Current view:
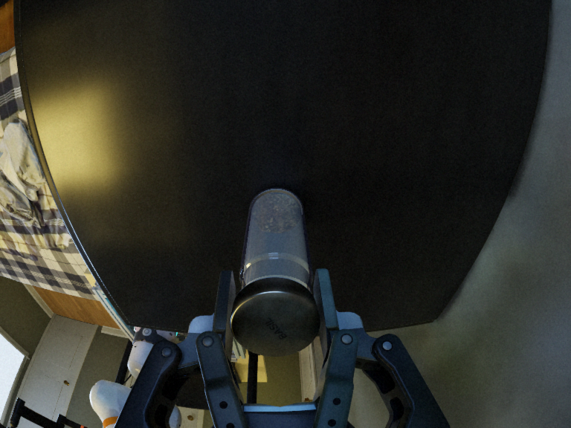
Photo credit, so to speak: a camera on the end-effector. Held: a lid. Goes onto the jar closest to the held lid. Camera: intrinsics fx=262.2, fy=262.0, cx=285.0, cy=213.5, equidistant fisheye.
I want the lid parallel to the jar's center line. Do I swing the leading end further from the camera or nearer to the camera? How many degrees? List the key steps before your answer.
If it were straight, the lid would be seen about 56° from end-on
It's seen about 39° from end-on
Its tail end leans 56 - 39 = 17° nearer to the camera, so its leading end points further from the camera
So: Nearer, 17 degrees

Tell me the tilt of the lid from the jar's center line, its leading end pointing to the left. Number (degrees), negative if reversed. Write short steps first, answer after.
Leading end at (274,311)
10 mm back along its center line: (275,323)
If it were straight, that would be at (274,327)
The difference has a component of 0.3 px to the right
At about 1.98 px/mm, that's 0.3 / 1.98 = 0.2 mm
Its tail end leans asin(0.2 / 10) = 1° that way, so its leading end points to the left
So: 1

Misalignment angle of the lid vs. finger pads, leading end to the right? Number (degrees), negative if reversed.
0
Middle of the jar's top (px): (276,282)
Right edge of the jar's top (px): (312,281)
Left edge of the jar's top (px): (240,281)
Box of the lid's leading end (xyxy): [232, 276, 316, 340]
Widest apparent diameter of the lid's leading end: 84 px
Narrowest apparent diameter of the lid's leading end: 64 px
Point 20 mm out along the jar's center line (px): (276,310)
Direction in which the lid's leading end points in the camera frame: [-0.05, -0.30, 0.95]
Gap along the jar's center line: 20.8 mm
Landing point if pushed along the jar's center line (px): (274,282)
